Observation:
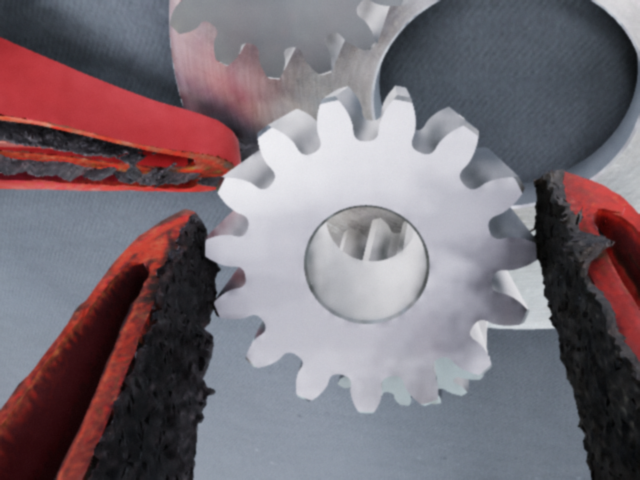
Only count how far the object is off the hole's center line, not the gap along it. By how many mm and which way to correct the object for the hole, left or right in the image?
19.8 mm right
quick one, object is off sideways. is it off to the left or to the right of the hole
to the left
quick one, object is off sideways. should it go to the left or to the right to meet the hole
to the right
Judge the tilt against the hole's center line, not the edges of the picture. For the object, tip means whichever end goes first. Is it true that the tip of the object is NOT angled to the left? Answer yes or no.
no
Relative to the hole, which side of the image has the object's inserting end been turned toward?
Left
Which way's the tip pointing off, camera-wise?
Away from the camera.
